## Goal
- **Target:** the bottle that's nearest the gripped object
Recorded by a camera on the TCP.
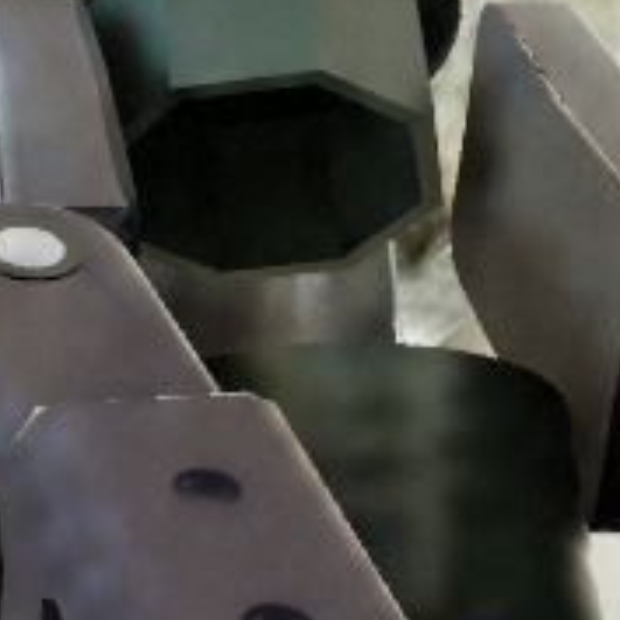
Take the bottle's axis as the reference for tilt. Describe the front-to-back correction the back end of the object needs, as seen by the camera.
Leaning toward the camera
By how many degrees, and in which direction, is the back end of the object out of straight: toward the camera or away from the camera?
11°, away from the camera
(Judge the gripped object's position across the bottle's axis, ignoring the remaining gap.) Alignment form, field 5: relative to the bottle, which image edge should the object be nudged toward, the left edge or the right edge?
Left edge
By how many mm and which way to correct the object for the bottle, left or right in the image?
1.8 mm left
